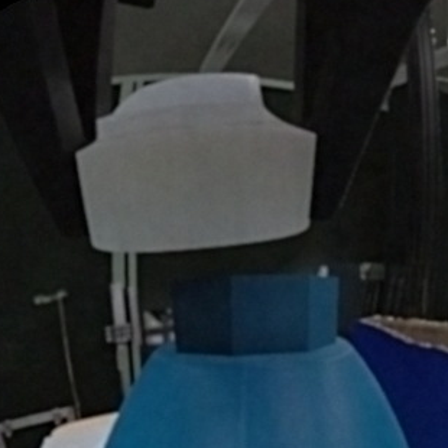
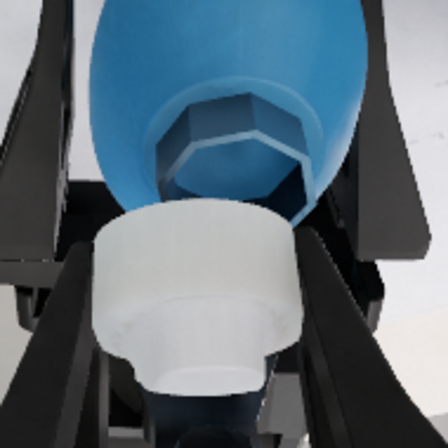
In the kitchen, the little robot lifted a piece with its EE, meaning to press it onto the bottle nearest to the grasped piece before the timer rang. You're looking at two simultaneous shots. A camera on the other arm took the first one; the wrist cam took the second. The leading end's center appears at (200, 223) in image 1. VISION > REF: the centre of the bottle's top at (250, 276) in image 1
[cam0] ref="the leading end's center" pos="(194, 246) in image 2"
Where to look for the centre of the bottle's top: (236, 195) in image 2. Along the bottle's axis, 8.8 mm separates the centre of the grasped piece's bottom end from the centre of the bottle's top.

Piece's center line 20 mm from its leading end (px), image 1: (196, 96)
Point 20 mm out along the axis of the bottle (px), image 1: (249, 158)
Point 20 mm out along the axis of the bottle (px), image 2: (247, 287)
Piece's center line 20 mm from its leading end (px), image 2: (201, 373)
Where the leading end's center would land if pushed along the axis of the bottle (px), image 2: (192, 208)
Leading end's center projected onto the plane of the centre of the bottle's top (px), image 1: (201, 278)
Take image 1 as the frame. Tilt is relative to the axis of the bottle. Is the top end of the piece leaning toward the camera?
Yes
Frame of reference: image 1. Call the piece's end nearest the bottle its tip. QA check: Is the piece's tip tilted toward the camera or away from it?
The tip is tilted 20° away from the camera.
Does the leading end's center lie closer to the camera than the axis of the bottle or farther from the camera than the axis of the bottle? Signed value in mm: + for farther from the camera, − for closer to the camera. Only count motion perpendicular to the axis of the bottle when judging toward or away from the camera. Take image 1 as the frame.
-2
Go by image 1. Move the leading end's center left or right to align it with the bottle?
Right
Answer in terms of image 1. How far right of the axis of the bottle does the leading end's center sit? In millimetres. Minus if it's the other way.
-7
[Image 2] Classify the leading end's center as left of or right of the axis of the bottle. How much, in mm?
Left, 7 mm
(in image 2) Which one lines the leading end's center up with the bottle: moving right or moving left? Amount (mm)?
Right, 7 mm
